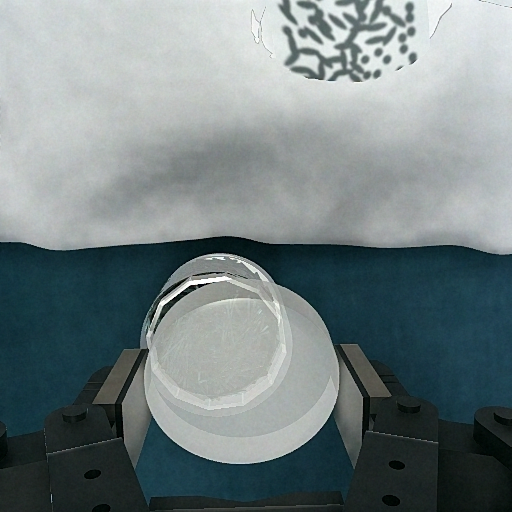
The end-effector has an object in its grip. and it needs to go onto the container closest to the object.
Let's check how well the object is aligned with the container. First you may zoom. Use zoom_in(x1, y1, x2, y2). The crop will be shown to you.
zoom_in(130, 150, 440, 460)
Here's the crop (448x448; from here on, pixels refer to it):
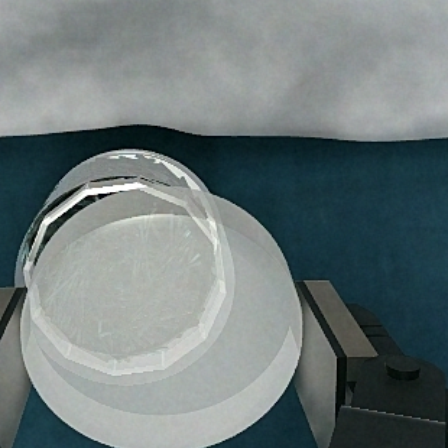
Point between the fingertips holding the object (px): (161, 335)
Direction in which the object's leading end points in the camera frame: [-0.04, -0.35, 0.94]
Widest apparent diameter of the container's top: 201 px
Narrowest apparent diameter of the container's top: 187 px
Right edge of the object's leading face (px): (292, 313)
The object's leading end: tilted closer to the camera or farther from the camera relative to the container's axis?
Closer
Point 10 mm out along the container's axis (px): (123, 297)
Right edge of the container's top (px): (225, 287)
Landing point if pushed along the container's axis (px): (161, 269)
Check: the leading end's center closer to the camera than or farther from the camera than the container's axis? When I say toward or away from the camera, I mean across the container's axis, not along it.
Closer
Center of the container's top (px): (125, 281)
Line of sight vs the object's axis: 32°
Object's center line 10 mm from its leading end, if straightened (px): (162, 327)
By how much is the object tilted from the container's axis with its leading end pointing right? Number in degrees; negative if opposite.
-1
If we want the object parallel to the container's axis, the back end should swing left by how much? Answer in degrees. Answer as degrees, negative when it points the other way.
+1
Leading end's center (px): (161, 307)
